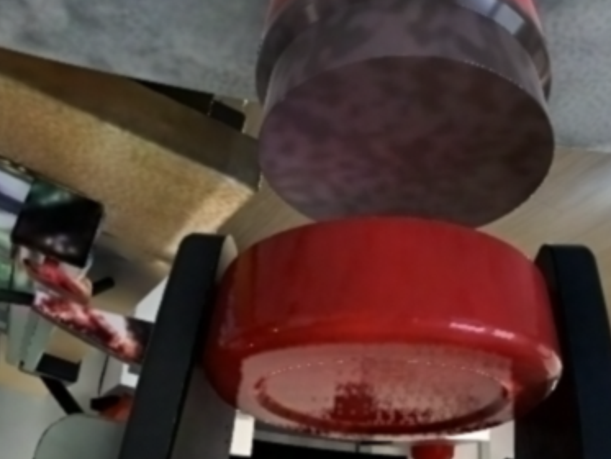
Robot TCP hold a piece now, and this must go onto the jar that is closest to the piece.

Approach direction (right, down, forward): [0.05, -0.82, 0.58]
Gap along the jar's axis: 16.4 mm
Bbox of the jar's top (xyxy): [256, 56, 554, 240]
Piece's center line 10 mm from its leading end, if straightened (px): (381, 387)
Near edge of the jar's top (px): (408, 53)
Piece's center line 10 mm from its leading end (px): (381, 384)
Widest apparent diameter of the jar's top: 298 px
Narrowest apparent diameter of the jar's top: 184 px
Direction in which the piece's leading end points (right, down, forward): [0.05, -0.74, 0.67]
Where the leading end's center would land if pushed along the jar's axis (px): (384, 210)
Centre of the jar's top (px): (406, 169)
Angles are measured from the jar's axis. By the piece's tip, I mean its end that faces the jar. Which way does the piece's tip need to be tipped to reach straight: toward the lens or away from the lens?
Toward the lens, by 6.7°.
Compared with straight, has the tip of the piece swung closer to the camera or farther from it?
farther
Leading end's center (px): (382, 314)
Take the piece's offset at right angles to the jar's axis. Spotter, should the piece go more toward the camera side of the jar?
Yes
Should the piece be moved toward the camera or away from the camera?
toward the camera
